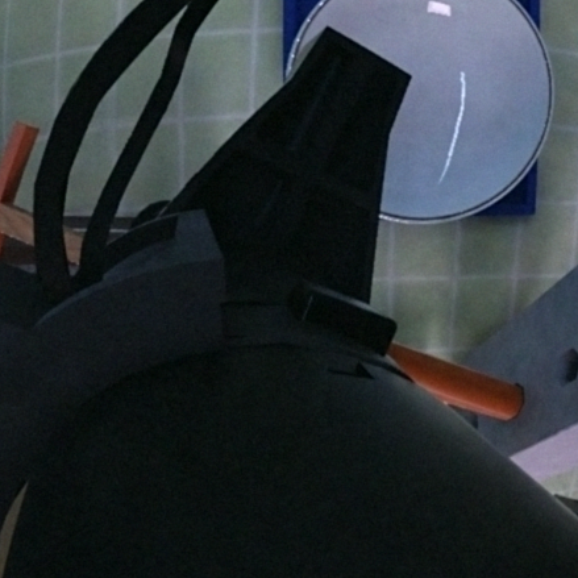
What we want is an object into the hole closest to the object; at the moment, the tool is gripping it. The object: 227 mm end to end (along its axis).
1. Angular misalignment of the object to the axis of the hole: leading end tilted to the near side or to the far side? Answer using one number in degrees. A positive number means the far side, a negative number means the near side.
+9
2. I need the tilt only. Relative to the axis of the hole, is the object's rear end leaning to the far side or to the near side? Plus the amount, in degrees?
9° to the near side
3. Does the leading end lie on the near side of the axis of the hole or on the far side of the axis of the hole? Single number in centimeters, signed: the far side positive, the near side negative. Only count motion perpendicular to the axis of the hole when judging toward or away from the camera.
-1.26
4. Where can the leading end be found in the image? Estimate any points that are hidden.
[510, 401]
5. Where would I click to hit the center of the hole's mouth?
[512, 401]
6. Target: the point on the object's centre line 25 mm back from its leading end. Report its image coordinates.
[469, 388]
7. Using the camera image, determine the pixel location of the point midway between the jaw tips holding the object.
[197, 287]
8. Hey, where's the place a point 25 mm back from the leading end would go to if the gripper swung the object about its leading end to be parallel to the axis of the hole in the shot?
[465, 387]
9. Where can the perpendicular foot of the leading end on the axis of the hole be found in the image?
[497, 396]
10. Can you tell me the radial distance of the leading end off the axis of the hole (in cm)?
1.26
